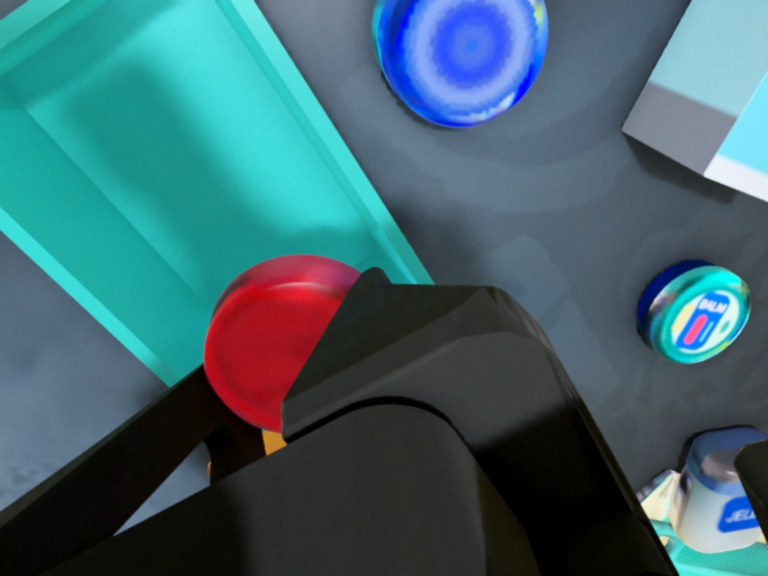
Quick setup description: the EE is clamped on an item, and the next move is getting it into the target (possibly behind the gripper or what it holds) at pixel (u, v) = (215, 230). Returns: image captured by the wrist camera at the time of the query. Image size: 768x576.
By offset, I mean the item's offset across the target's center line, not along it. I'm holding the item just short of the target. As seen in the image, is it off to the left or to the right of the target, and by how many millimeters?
To the right, 14.6 mm

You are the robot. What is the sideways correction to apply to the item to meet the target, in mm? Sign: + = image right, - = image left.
-14.6 mm

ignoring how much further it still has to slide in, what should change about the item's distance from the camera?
make it closer

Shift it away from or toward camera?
Toward

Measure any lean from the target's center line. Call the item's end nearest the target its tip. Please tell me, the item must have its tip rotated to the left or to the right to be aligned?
To the left.

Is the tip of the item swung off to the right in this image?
Yes.
